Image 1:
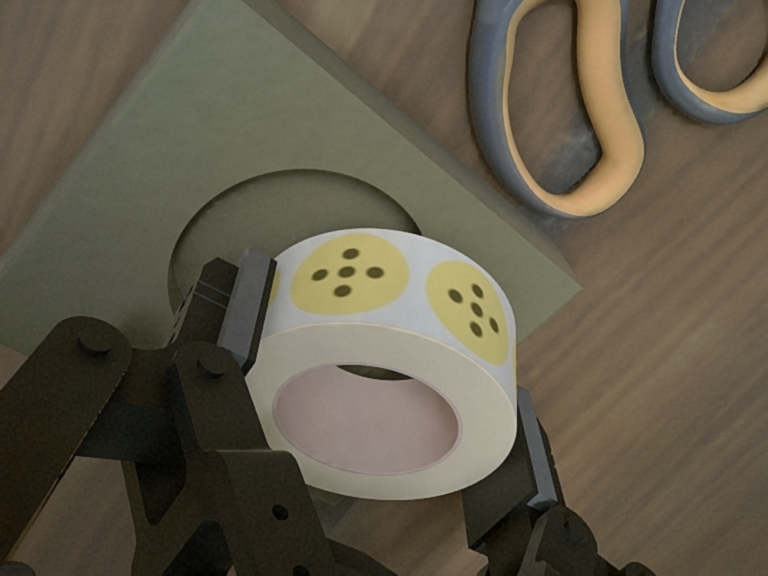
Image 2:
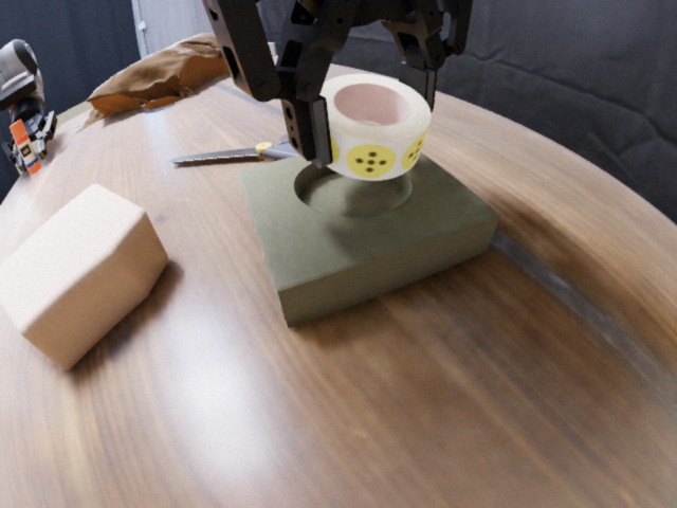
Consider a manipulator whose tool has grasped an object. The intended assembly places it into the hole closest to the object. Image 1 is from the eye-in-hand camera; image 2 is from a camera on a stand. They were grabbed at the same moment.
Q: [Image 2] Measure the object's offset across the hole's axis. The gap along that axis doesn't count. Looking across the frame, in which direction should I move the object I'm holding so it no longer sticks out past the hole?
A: To the left.
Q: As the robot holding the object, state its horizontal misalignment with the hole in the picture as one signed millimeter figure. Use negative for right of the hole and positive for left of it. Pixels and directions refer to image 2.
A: -7.1 mm
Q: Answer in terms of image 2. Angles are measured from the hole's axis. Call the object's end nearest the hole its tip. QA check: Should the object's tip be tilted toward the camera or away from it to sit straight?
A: The tip should be tilted 17.6° toward the camera.
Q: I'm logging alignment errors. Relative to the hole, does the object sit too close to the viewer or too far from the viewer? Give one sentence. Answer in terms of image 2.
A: It sits too far from the viewer.
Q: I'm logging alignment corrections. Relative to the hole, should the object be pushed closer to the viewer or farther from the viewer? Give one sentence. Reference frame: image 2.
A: It should be pushed closer to the viewer.
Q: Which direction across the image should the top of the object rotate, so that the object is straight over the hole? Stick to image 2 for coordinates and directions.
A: Left
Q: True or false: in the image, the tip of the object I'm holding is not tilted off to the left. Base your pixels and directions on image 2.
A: False
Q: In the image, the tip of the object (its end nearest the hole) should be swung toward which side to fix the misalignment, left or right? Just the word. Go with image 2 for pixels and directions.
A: right
